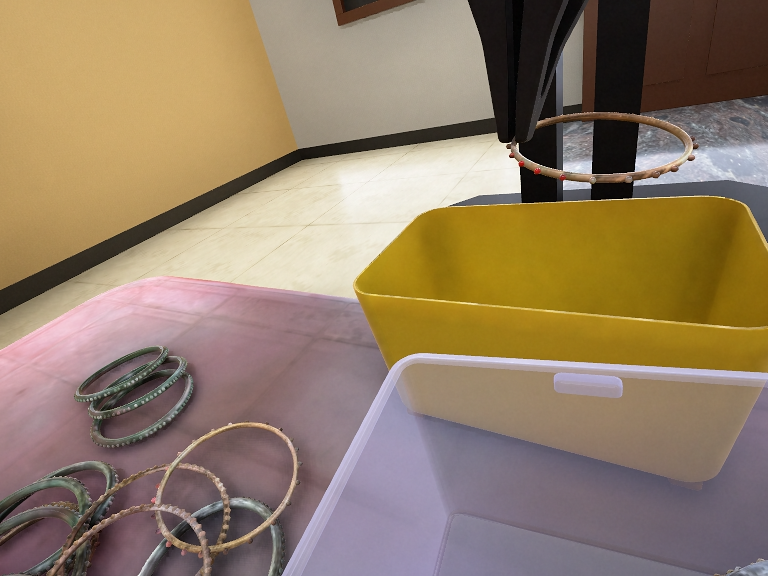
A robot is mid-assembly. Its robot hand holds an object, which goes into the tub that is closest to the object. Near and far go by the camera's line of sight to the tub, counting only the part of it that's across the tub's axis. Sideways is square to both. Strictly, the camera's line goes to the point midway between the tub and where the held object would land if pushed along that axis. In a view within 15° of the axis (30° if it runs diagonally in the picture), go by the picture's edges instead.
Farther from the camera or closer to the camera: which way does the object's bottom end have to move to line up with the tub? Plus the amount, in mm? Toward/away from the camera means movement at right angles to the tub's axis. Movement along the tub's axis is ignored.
closer, 15.8 mm
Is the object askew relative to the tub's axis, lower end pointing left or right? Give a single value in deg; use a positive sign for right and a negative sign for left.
-8.1
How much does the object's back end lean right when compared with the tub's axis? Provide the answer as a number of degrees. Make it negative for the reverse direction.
8.1
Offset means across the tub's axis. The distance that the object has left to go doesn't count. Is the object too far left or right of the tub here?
right
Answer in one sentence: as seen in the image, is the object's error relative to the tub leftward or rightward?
Its error is rightward.
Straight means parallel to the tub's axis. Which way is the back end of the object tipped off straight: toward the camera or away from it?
The back end is tipped toward the camera.
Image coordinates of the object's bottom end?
(594, 146)
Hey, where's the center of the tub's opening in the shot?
(537, 245)
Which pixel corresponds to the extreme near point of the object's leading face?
(596, 186)
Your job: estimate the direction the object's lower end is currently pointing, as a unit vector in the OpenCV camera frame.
[0.14, 0.75, 0.64]
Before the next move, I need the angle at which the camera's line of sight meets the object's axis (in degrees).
67.8 degrees
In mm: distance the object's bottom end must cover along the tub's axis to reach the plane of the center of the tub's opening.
29.2 mm
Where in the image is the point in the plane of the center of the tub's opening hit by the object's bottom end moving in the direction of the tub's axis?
(591, 224)
